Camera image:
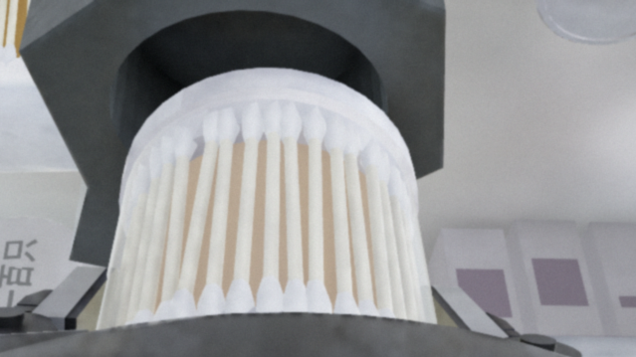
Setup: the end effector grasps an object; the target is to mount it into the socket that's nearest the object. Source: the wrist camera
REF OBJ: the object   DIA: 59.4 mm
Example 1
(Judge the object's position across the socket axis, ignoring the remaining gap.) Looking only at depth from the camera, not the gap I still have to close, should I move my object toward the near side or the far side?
Toward the near side.

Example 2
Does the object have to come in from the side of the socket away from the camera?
Yes

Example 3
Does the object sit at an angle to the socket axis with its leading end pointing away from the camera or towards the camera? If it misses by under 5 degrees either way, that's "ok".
away

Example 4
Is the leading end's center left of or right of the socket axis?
right

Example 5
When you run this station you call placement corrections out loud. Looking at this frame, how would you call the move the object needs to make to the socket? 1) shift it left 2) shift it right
1

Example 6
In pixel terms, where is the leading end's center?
(270, 190)

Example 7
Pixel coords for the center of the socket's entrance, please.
(250, 117)

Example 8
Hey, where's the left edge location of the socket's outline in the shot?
(110, 115)

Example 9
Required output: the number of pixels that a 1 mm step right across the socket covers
4.6

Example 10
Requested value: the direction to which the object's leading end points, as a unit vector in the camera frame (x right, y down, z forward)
[-0.05, -0.64, 0.77]

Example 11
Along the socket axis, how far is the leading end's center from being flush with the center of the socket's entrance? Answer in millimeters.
19.7 mm

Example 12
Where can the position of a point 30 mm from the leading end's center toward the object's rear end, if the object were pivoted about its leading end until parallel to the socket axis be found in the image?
(271, 316)

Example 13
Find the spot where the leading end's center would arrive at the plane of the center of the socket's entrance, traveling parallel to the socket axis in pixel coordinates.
(270, 120)

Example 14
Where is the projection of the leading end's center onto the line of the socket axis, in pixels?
(249, 187)

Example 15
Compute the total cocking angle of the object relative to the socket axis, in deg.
14 degrees
